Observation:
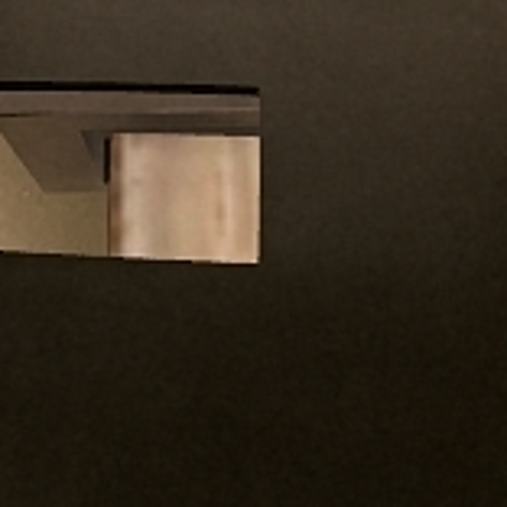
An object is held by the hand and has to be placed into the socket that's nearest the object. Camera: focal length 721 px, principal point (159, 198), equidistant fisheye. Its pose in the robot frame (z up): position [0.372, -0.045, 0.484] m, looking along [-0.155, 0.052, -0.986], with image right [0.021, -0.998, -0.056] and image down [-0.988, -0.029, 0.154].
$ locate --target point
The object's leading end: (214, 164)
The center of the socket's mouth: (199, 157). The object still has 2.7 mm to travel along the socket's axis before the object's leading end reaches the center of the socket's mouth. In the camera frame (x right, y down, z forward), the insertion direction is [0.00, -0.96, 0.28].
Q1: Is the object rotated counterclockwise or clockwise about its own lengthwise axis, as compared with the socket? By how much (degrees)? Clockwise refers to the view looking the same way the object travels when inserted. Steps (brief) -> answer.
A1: Across its leading end, its midline runs from (110, 162) to (313, 167)
Matched to the socket, that would run from (110, 167) to (316, 162)
So it's rolled about 8° clockwise
Answer: Clockwise, 8 degrees

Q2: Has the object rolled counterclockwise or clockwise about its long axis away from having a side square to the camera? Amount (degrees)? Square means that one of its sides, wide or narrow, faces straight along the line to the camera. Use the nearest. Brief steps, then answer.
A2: Across its leading end, its midline runs from (110, 162) to (313, 167)
Square to the camera, that would run from (111, 168) to (317, 161)
So it's rolled about 10° clockwise
Answer: Clockwise, 10 degrees

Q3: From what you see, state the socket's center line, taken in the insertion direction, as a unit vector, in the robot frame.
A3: [0.91, 0.04, -0.42]

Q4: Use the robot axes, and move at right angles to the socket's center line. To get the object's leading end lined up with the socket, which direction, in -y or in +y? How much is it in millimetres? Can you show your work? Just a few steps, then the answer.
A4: Move right ≈ -3.3 mm, along [0.05, -1.00, 0.01]
Move away from the camera ≈ 3.1 mm, along [-0.42, -0.03, -0.91]
y: -3.3 × -1.0 + 3.1 × -0.03 = 3.2 mm
Answer: +y, 3.2 mm

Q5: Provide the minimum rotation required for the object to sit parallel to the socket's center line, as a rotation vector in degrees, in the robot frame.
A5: [0, 0, -1]
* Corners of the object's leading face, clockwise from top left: (112, 133), (338, 139), (293, 189), (108, 186)
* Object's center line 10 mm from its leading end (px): (215, 208)
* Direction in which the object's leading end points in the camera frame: [-0.01, -0.96, 0.28]
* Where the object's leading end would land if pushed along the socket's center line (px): (214, 152)
